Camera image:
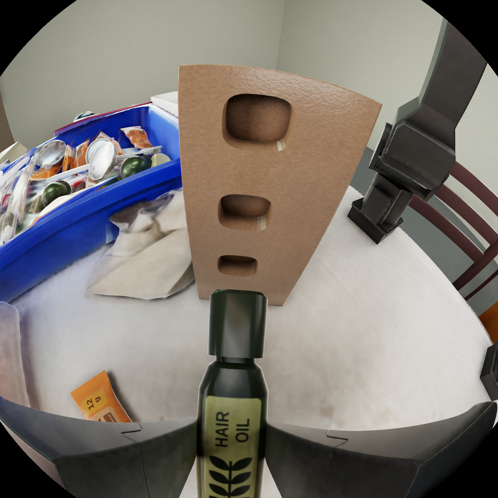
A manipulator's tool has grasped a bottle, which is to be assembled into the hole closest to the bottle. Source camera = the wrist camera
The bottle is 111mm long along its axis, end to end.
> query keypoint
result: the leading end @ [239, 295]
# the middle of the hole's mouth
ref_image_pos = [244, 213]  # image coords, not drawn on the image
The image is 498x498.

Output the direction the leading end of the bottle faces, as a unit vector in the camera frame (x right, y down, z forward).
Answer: [0.05, -0.90, 0.43]
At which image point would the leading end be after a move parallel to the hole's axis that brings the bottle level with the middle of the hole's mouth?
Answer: [243, 231]
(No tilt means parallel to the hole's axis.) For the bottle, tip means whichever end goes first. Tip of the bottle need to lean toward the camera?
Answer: No
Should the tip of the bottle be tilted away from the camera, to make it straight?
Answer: Yes
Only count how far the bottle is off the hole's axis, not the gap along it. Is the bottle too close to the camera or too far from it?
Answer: Too far
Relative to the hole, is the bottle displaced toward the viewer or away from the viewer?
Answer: Away from the viewer
